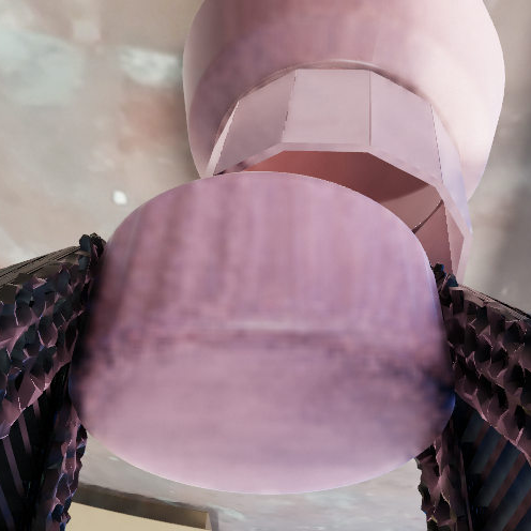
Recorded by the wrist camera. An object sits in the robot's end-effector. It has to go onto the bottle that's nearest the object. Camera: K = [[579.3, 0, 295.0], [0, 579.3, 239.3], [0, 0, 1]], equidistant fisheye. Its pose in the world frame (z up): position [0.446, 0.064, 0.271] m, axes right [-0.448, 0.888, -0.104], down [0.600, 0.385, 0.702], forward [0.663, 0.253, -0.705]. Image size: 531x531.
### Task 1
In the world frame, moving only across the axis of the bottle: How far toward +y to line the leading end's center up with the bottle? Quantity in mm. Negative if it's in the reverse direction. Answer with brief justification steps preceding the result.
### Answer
Move to the right ≈ 9.5 mm, along [-0.37, 0.93, 0.00]
Move away from the viewer ≈ -3.1 mm, along [0.93, 0.37, 0.00]
y: 9.5 × 0.93 + -3.1 × 0.37 = 7.7 mm
So: 7.7
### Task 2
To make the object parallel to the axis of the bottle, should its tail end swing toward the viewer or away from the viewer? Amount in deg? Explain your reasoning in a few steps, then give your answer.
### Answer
If it were straight, the object would be seen about 51° from end-on
It's seen about 51° from end-on
Its tail end leans 51 - 51 = 0°
So: 0 deg
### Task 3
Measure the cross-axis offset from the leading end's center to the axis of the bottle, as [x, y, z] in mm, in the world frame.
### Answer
[-6.4, 7.7, 0.0]
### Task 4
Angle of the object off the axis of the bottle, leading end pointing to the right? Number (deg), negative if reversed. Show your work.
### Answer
Leading end at (264, 291)
20 mm back along its center line: (261, 401)
If it were straight, that would be at (245, 399)
The difference has a component of 16.0 px to the right
At about 7.08 px/mm, that's 16.0 / 7.08 = 2.3 mm
Its tail end leans asin(2.3 / 20) = 7° that way, so its leading end points to the left
So: -7
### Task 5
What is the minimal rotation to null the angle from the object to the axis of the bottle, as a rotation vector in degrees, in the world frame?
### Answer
[6, 2, 0]
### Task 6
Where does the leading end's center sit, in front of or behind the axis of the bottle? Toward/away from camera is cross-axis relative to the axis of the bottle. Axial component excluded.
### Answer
behind
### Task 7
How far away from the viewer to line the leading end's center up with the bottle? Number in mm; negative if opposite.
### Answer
-3.1
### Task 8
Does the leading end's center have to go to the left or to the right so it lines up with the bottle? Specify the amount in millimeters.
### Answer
right, 9.5 mm
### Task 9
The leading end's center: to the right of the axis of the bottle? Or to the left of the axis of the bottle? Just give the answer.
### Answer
left
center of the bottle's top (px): (328, 258)
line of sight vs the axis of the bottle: 47 deg
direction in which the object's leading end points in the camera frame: [-0.01, -0.72, 0.70]
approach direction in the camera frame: [0.10, -0.70, 0.70]
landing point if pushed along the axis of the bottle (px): (270, 262)
